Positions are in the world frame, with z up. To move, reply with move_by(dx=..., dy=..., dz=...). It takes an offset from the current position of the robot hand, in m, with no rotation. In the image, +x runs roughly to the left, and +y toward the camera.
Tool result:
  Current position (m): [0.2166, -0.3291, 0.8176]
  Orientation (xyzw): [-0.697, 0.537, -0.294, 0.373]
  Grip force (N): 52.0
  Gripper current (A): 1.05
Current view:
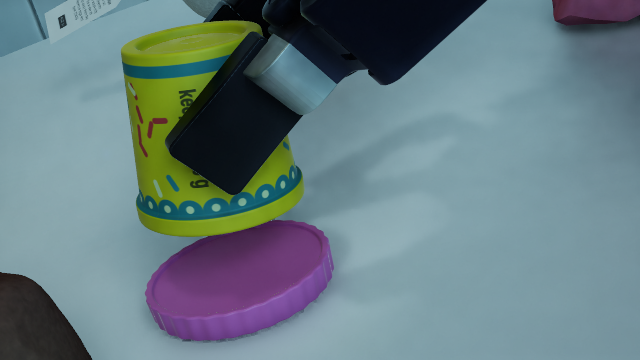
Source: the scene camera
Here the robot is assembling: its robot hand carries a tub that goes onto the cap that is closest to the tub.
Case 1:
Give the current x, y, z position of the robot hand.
[0.2166, -0.3291, 0.8176]

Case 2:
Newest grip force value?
52.0 N

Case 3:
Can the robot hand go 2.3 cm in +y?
move_by(dx=0.0000, dy=0.0230, dz=0.0000)
